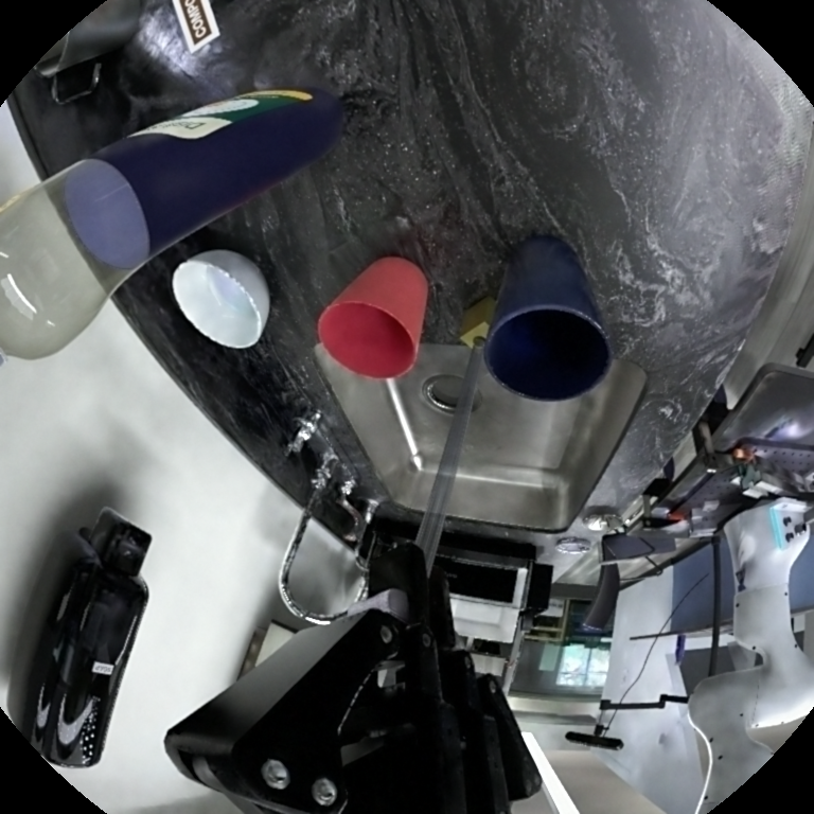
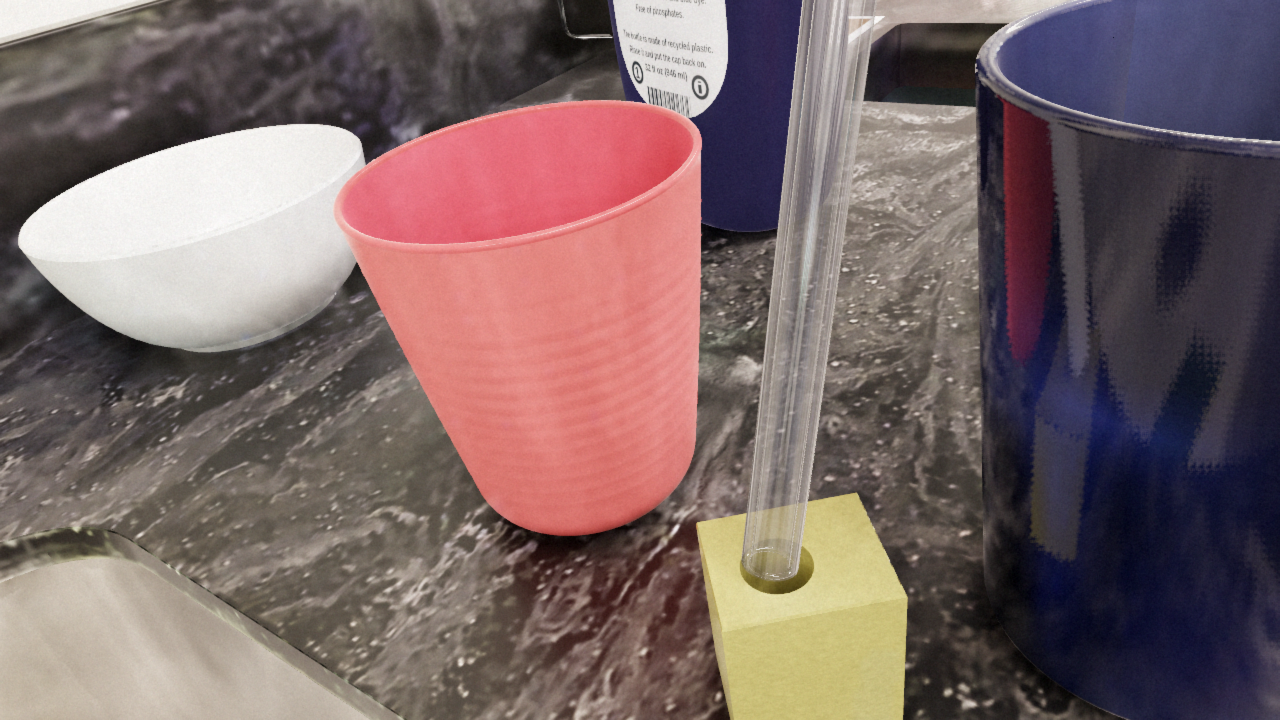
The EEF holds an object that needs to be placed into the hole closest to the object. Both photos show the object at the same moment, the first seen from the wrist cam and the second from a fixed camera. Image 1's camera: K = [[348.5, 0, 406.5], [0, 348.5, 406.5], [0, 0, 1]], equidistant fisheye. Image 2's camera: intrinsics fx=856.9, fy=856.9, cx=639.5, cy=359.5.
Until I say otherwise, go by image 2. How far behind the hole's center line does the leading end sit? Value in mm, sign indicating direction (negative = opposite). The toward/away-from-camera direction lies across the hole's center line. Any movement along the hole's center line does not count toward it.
-1.0

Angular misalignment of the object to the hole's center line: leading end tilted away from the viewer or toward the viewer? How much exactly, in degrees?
toward, 13 degrees

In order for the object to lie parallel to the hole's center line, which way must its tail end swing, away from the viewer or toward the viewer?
toward

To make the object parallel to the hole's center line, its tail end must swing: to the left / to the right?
left

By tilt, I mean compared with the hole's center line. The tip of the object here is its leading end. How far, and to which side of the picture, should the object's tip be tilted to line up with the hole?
10° to the right
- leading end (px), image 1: (479, 344)
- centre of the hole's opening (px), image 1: (479, 341)
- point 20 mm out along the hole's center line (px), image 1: (476, 358)
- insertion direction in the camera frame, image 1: [0.27, -0.78, 0.56]
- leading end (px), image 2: (769, 564)
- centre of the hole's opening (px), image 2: (776, 565)
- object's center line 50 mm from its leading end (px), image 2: (806, 268)
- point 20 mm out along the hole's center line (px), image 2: (768, 474)
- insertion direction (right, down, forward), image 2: [0.15, 0.82, 0.55]
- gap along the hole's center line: 1.5 mm
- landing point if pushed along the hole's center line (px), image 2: (770, 570)
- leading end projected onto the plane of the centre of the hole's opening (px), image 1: (479, 342)
